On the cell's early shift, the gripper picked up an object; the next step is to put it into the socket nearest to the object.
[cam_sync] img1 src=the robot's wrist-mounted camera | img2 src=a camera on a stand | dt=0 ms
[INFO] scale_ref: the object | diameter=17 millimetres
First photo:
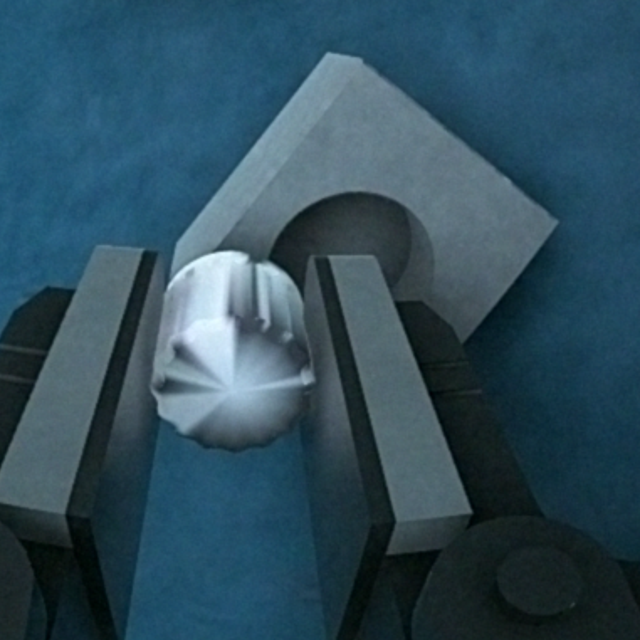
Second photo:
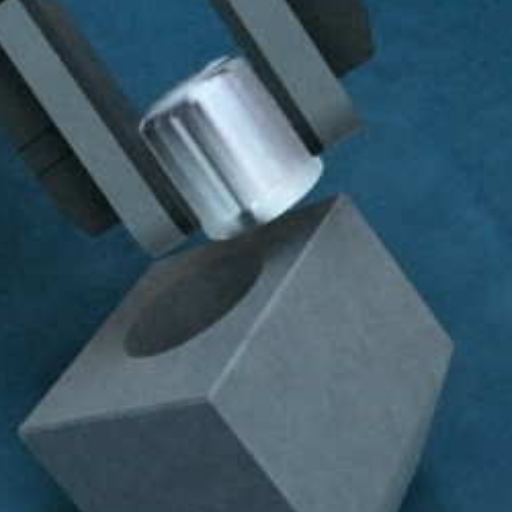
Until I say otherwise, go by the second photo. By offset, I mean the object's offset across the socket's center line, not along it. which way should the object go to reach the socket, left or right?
left

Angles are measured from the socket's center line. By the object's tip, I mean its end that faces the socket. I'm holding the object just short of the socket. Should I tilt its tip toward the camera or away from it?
Toward the camera.
